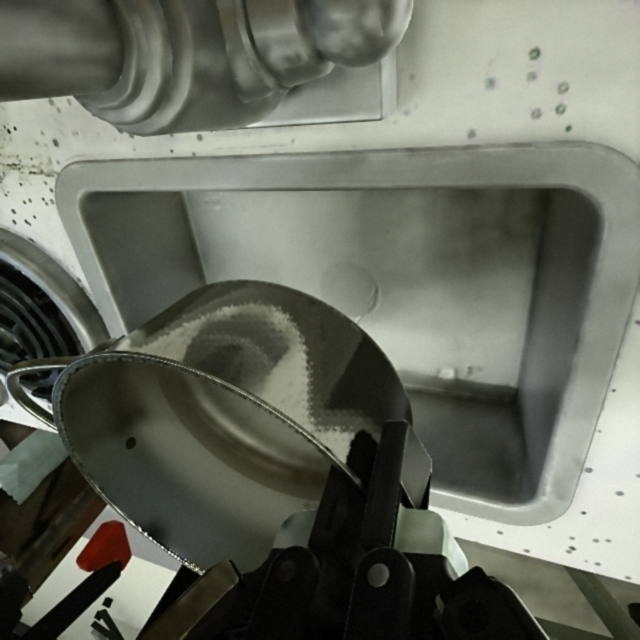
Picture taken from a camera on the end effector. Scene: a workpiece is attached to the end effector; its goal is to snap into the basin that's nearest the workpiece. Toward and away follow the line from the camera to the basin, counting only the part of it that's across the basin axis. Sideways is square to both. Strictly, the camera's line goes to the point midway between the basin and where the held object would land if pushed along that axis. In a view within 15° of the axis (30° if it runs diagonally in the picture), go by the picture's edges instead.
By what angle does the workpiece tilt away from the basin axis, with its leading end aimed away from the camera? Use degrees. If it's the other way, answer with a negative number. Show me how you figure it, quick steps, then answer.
Leading end at [286, 386]
50 mm back along its center line: [227, 478]
If it were straight, that would be at [228, 476]
The difference has a component of 3.3 px away from the camera
At about 1.46 px/mm, that's 3.3 / 1.46 = 2.3 mm
Its rear end leans asin(2.3 / 50) = 3° that way, so its leading end points towards the camera
Answer: -3

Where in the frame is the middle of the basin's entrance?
[304, 353]

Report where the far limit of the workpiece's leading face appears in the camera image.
[251, 439]

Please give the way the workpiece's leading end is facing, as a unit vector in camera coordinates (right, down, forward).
[0.37, -0.55, 0.75]

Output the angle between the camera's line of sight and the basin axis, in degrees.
43°

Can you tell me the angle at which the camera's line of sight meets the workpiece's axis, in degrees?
51°

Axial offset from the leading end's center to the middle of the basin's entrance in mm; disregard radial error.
24.0 mm

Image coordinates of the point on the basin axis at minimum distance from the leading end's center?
[283, 384]

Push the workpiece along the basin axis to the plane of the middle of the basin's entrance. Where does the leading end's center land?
[306, 355]

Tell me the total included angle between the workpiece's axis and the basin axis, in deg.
3°
